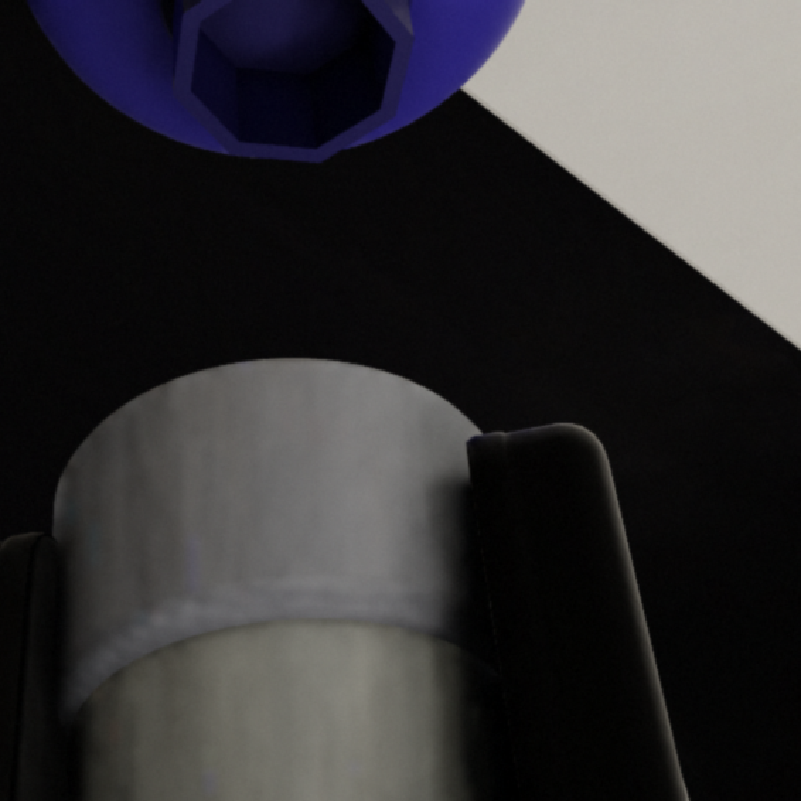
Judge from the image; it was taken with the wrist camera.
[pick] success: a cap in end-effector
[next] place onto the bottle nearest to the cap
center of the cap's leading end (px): (279, 506)
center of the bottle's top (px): (291, 65)
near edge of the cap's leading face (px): (265, 354)
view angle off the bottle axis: 34°
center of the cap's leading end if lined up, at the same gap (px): (335, 571)
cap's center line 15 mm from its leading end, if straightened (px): (293, 735)
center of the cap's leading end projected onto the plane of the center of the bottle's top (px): (249, 1)
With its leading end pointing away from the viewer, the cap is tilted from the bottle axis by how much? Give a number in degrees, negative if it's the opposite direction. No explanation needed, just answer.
-3
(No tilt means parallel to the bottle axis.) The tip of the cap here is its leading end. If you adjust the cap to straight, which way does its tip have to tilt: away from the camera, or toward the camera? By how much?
Away from the camera, 3 degrees
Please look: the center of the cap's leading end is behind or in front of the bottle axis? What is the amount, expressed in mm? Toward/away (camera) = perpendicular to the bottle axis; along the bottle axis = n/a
in front, 6.2 mm
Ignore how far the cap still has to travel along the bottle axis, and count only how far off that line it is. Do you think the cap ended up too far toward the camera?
Yes
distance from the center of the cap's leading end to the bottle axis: 6.9 mm
